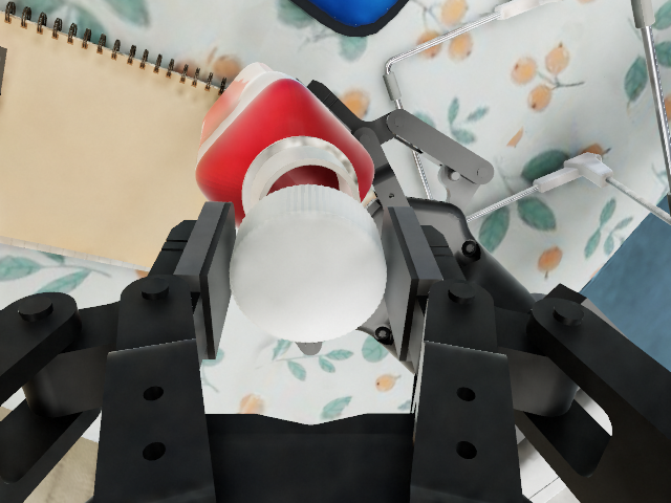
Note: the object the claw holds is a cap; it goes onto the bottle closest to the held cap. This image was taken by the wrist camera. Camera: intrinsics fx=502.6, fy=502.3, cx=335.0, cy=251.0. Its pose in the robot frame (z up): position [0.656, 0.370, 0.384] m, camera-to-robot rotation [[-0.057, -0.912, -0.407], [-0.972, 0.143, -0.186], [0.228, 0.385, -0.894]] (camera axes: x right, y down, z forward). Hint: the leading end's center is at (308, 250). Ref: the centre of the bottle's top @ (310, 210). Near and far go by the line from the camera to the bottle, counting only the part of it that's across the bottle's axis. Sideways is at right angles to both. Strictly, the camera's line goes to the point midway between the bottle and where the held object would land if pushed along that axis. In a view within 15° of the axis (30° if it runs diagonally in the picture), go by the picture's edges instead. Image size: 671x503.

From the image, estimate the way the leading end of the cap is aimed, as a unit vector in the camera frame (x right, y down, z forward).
[-0.04, -0.51, 0.86]
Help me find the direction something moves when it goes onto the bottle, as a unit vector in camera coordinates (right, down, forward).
[-0.23, -0.38, 0.89]
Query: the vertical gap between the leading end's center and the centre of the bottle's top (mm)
19.5
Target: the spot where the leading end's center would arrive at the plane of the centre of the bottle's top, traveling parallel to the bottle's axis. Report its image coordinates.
(297, 227)
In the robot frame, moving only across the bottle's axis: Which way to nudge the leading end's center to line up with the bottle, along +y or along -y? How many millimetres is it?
4.5 mm -y
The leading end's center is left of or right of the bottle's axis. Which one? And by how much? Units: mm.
5.9 mm left
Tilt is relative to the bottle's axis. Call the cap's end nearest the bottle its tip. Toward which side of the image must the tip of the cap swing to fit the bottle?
Left
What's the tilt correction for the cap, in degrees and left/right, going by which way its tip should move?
13° left
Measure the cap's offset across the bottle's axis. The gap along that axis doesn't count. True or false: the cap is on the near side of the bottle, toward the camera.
False
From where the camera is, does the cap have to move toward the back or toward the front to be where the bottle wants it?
front
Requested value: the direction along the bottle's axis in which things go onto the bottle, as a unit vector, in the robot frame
[0.00, 0.00, -1.00]
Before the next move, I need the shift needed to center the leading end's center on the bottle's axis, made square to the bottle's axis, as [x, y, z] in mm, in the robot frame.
[4.9, -4.5, 0.0]
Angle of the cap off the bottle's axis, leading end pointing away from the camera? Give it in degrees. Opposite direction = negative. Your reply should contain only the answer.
-2
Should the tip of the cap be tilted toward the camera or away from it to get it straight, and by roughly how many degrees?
Away from the camera, 2°
